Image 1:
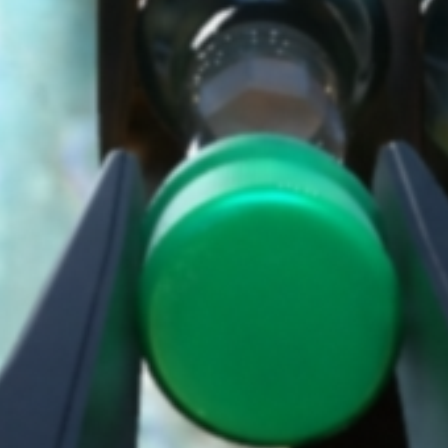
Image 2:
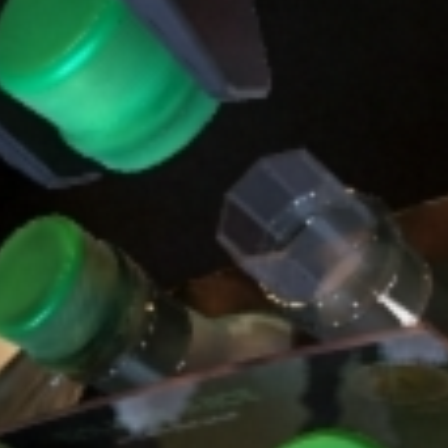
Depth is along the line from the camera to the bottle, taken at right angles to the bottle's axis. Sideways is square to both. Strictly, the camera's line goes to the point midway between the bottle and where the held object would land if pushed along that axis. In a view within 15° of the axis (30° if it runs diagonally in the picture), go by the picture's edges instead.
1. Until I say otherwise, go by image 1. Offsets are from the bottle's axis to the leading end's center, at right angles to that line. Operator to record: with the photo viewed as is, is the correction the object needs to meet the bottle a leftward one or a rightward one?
Rightward

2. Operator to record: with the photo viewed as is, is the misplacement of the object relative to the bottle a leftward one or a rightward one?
Leftward

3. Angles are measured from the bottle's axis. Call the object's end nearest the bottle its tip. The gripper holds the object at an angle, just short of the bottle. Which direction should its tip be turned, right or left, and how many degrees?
Right, 2 degrees

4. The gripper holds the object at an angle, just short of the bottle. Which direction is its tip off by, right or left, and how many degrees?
Left, 2 degrees

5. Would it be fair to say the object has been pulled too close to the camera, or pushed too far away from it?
pushed

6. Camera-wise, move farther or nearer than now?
Nearer

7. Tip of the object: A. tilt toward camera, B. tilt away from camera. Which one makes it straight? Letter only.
A
